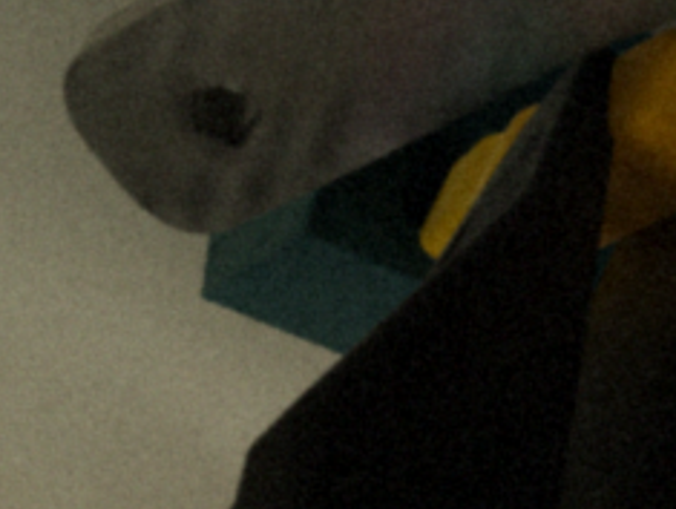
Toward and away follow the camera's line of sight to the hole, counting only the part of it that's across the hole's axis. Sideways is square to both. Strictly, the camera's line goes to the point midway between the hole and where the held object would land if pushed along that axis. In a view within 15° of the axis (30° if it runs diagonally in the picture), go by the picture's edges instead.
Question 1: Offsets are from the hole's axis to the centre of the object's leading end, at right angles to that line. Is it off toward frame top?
No
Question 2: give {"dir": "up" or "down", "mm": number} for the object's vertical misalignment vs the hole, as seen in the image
{"dir": "down", "mm": 4}
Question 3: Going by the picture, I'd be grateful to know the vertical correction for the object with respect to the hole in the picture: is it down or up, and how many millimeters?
Up, 4 mm
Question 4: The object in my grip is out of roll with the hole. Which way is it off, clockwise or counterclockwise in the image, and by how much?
Clockwise, by 8°.
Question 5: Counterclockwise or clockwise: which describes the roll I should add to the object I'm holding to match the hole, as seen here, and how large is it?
Counterclockwise, 8°.
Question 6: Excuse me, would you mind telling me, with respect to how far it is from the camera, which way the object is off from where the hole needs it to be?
Too near the camera
